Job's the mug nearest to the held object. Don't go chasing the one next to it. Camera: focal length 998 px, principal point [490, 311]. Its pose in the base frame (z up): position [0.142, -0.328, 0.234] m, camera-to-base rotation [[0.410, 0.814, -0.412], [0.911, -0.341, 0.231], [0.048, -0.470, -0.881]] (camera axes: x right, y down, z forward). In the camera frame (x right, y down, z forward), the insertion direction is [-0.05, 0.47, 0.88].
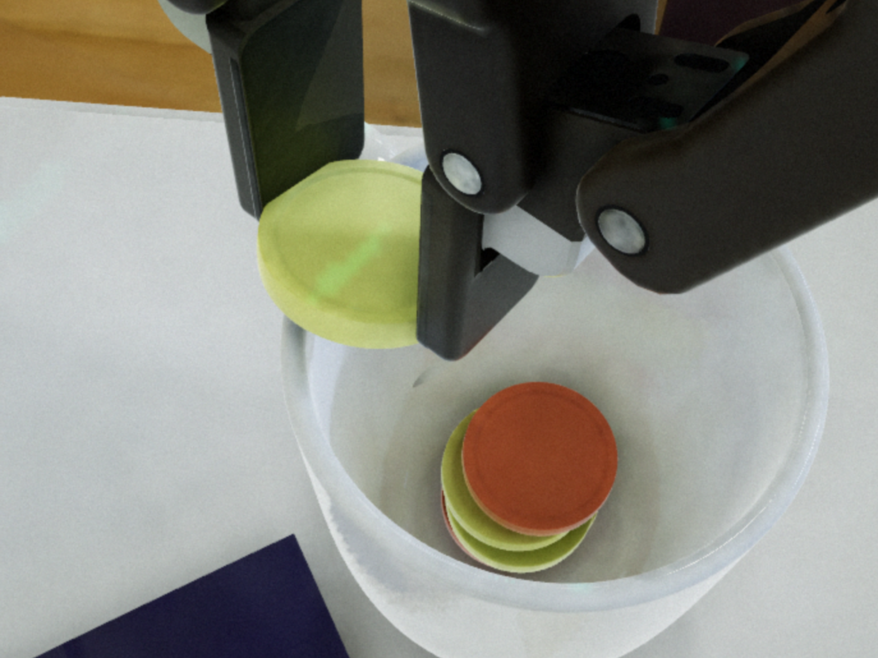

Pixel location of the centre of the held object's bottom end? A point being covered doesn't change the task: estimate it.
[371, 262]
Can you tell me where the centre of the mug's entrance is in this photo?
[556, 330]
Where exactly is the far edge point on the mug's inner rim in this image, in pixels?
[556, 128]
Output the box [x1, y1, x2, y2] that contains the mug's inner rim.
[302, 130, 807, 583]
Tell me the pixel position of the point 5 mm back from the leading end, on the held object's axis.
[374, 238]
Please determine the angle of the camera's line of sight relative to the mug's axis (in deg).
28 degrees
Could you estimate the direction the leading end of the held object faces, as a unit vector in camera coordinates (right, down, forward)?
[-0.18, 0.63, 0.75]
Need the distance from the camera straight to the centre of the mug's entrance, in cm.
15.0 cm
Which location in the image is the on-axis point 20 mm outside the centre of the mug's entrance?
[572, 262]
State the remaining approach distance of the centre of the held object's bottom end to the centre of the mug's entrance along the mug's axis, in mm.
5.5 mm
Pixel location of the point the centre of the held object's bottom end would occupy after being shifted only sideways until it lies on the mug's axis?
[560, 313]
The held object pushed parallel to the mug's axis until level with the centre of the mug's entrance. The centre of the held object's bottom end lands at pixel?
[373, 280]
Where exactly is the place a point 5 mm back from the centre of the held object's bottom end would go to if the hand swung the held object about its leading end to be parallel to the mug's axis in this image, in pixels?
[369, 244]
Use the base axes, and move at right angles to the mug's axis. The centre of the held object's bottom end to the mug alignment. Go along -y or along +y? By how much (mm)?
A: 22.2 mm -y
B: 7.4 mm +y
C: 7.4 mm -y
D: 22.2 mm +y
D
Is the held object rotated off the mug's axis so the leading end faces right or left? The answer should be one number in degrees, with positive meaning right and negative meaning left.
-7
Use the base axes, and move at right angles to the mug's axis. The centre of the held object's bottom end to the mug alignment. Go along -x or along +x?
+x
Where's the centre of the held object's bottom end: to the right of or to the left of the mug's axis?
left
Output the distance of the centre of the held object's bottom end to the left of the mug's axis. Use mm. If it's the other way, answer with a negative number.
28.1
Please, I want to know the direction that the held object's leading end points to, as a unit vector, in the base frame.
[0.13, -0.21, -0.97]
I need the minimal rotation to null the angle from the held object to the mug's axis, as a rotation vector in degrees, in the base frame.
[12, 8, 0]
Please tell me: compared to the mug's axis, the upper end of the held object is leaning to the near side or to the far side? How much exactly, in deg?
far side, 12 degrees
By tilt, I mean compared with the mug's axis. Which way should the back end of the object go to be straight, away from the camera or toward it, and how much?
Toward the camera, 12 degrees.
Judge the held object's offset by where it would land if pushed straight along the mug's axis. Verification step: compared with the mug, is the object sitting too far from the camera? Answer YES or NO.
YES
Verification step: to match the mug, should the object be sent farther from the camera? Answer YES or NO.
NO
